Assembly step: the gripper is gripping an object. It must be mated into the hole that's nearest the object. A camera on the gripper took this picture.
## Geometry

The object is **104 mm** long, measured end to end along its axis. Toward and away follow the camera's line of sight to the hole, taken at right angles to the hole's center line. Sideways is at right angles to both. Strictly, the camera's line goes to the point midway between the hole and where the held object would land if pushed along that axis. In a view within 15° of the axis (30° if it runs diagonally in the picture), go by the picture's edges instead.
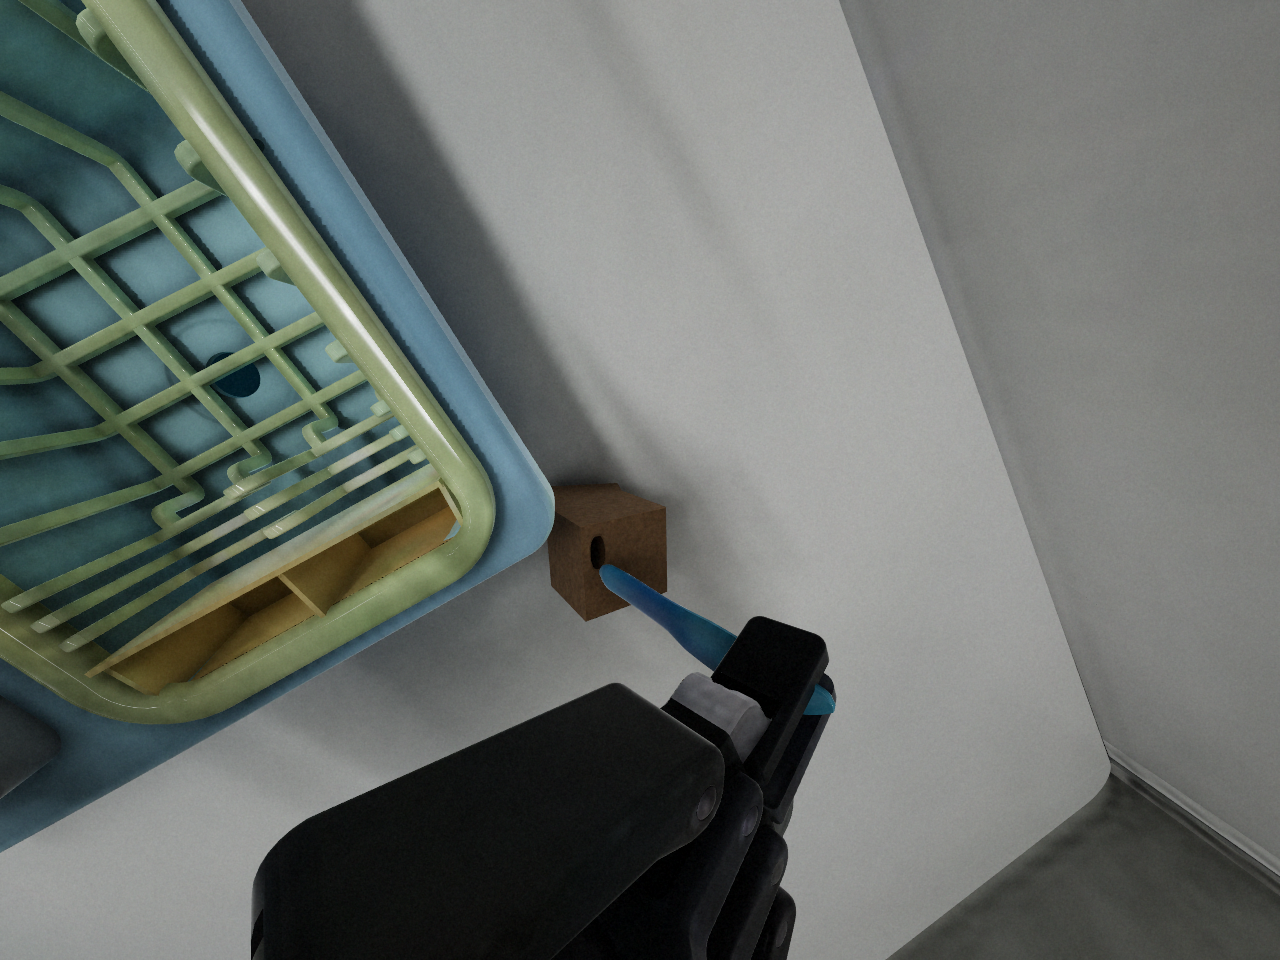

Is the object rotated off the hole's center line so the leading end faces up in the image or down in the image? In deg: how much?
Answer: down, 3°

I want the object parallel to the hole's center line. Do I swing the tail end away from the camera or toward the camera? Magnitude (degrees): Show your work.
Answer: Leading end at (601, 571)
50 mm back along its center line: (678, 621)
If it were straight, that would be at (670, 623)
The difference has a component of 5.7 px away from the camera
At about 2.01 px/mm, that's 5.7 / 2.01 = 2.8 mm
Its tail end leans asin(2.8 / 50) = 3° that way, so its leading end points toward the camera
So: toward, 3°

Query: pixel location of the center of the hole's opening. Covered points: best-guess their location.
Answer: (597, 552)

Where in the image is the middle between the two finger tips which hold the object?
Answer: (797, 653)

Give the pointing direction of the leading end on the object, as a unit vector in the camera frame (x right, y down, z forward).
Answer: [-0.61, -0.17, 0.78]

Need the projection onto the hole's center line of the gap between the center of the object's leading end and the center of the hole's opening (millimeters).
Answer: 7.0 mm

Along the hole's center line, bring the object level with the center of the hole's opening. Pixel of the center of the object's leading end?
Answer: (593, 566)
